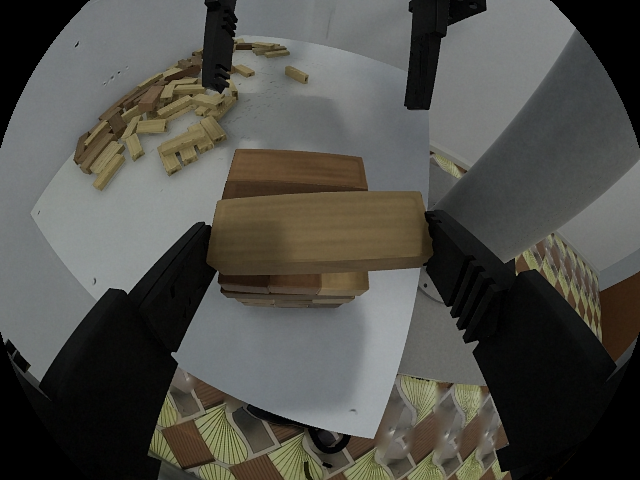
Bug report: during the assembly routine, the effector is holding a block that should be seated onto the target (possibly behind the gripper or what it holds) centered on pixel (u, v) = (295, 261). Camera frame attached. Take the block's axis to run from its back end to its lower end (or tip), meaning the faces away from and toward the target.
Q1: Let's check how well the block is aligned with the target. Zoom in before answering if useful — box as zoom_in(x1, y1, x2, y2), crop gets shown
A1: zoom_in(170, 60, 520, 410)
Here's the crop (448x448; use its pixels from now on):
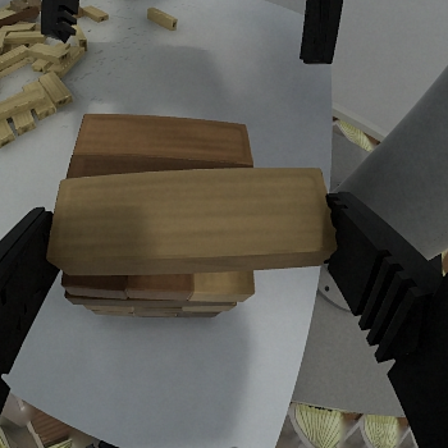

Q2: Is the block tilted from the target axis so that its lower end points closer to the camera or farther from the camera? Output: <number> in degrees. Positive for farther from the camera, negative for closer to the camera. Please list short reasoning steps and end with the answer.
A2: Lower end at (192, 232)
10 mm back along its center line: (191, 215)
If it were straight, that would be at (198, 214)
The difference has a component of 2.5 px closer to the camera
At about 3.78 px/mm, that's 2.5 / 3.78 = 0.7 mm
Its back end leans asin(0.7 / 10) = 4° that way, so its lower end points farther from the camera
Final answer: 4

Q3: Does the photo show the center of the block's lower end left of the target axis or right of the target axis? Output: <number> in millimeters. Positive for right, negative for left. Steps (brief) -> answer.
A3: Lower end at (192, 232), target at (160, 258)
Gap along the axis ≈ 24.8 mm
Pushed straight on, it lands at (181, 264)
Its miss has a component of 22.3 px right
Scale that way ≈ 2.98 px/mm
Offset = 22.3 / 2.98 = 7.5 mm
Final answer: 7.5

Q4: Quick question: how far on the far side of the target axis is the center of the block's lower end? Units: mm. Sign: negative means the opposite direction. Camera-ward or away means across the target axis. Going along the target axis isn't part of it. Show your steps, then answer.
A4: Lower end at (192, 232), target at (160, 258)
Gap along the axis ≈ 24.8 mm
Pushed straight on, it lands at (181, 264)
Its miss has a component of 1.2 px closer to the camera
Scale that way ≈ 2.79 px/mm
Offset = 1.2 / 2.79 = 0.4 mm
Final answer: -0.4

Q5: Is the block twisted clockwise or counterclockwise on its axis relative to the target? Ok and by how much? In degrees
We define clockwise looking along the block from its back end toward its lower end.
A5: 1° counterclockwise

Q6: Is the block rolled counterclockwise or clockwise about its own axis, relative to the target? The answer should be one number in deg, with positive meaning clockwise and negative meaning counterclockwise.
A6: -1

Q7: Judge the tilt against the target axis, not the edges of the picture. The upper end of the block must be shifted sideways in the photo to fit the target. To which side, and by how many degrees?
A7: Right, 10°

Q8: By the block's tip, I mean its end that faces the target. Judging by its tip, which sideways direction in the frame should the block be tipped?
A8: Left

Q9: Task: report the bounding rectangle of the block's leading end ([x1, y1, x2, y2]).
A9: [67, 193, 321, 276]

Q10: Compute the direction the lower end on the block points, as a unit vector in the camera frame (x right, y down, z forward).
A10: [0.04, 0.41, 0.91]

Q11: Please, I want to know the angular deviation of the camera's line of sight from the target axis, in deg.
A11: 21
